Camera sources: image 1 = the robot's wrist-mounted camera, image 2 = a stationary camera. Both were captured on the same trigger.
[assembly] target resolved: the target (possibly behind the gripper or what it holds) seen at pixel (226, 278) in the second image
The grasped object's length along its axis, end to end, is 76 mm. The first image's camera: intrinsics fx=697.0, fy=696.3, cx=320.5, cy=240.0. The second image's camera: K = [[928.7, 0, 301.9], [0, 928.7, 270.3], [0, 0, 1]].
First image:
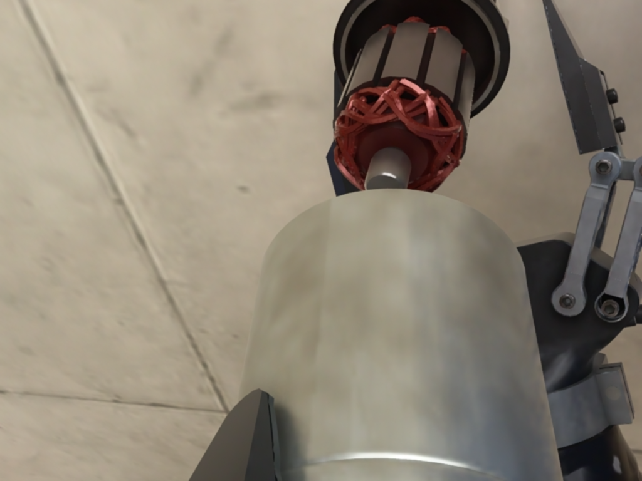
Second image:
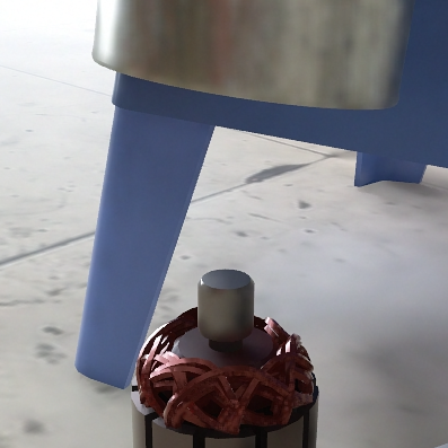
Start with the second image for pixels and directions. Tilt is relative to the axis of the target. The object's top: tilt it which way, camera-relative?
Toward the camera.
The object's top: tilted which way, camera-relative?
Away from the camera.
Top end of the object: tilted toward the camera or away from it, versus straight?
Away
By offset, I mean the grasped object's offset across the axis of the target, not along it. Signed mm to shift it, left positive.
4 mm
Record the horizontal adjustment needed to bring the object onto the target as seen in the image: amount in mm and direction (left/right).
4 mm left
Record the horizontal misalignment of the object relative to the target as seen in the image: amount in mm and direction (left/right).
4 mm right
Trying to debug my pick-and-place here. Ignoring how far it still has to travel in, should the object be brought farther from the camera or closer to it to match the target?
Closer
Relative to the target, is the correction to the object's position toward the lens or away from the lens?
Toward the lens
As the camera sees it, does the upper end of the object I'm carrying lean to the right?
Yes
